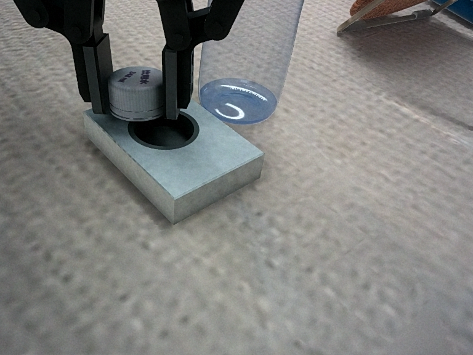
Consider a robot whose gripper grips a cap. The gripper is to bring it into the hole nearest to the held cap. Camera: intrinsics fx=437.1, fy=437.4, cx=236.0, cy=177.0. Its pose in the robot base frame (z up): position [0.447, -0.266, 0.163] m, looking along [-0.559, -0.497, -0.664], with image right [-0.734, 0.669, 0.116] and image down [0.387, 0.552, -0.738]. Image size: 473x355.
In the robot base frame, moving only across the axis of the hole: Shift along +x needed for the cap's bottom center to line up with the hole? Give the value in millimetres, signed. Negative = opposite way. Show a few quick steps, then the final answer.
Move right ≈ 13.1 mm, along [-0.83, 0.56, 0.00]
Move farther from the camera ≈ -7.2 mm, along [-0.56, -0.83, 0.00]
x: 13.1 × -0.83 + -7.2 × -0.56 = -6.8 mm
Answer: -6.8
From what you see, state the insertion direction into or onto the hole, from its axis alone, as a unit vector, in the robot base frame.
[0.00, 0.00, -1.00]
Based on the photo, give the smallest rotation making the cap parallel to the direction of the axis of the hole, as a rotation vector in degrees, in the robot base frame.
[-7, 2, 0]
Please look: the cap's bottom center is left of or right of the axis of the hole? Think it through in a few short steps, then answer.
Bottom at (139, 108), hole at (164, 127)
Gap along the axis ≈ 7.8 mm
Pushed straight in, it lands at (139, 119)
Its miss has a component of 24.1 px left
Scale that way ≈ 1.83 px/mm
Offset = 24.1 / 1.83 = 13.2 mm
Answer: Left
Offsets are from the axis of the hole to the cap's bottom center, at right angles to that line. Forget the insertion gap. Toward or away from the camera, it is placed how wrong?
Too far away from the camera
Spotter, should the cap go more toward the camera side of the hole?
Yes
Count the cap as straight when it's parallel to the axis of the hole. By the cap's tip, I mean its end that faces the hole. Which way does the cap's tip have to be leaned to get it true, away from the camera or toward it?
Away
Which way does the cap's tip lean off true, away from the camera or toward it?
Toward
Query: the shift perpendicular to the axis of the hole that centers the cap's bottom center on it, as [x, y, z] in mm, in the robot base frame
[-6.9, 13.3, 0.0]
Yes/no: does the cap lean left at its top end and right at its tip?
yes
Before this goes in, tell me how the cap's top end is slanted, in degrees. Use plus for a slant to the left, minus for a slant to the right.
+2°
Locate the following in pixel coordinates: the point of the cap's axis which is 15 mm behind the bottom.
(137, 82)
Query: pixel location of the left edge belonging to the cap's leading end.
(109, 108)
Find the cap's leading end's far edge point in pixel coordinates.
(140, 95)
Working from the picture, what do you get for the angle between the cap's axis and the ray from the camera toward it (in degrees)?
64 degrees
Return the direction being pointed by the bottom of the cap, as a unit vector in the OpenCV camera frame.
[-0.06, 0.81, 0.58]
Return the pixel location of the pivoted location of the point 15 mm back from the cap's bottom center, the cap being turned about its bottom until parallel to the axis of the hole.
(138, 83)
